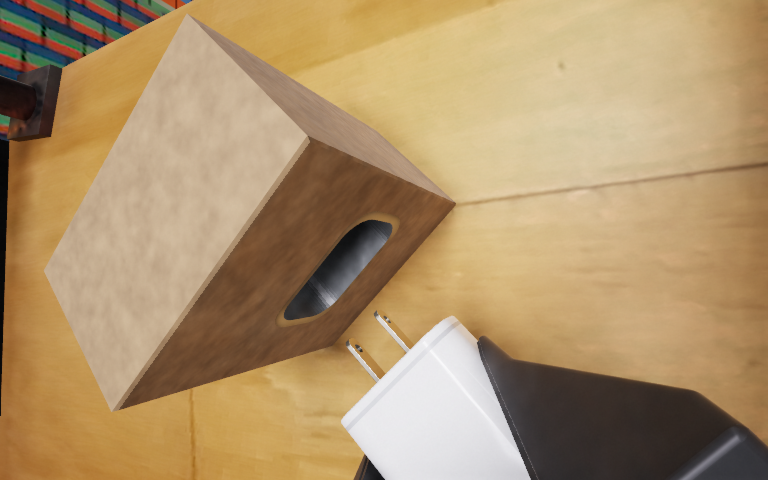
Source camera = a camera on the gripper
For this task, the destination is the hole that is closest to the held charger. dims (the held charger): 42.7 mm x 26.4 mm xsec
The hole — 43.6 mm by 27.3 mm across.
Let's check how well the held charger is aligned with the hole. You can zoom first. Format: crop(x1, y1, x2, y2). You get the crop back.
crop(260, 20, 720, 480)
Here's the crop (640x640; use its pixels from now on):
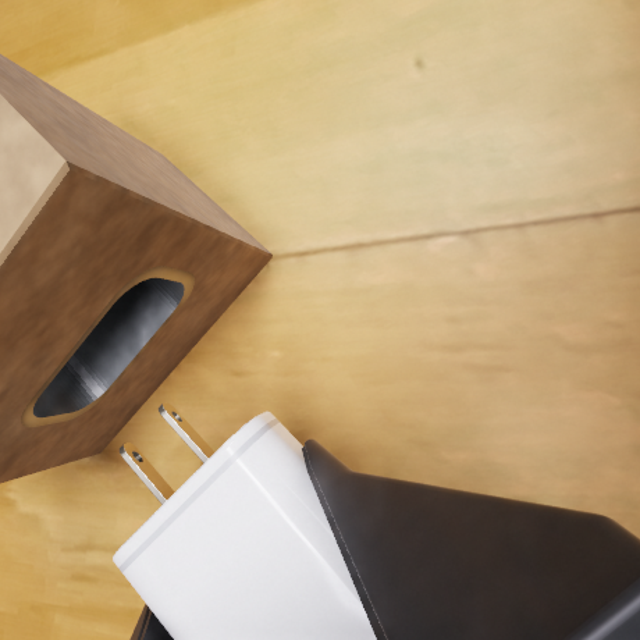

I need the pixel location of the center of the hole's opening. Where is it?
(111, 350)

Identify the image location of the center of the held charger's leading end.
(142, 425)

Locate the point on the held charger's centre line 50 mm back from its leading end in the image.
(311, 619)

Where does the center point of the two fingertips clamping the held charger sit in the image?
(254, 533)

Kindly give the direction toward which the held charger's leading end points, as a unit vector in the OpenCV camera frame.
[-0.66, -0.69, 0.30]

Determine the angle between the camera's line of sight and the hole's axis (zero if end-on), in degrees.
68°

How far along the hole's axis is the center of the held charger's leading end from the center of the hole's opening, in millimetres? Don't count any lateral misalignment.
18.5 mm

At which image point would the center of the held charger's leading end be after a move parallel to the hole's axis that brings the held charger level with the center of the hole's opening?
(92, 365)

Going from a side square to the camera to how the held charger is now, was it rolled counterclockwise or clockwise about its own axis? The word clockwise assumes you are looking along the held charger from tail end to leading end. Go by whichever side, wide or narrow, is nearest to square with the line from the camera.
Counterclockwise

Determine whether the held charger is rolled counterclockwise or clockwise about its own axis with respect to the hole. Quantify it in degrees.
Clockwise, 7°

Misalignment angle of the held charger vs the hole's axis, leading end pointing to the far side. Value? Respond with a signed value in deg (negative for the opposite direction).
-4

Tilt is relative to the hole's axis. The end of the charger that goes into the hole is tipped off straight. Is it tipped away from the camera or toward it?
toward
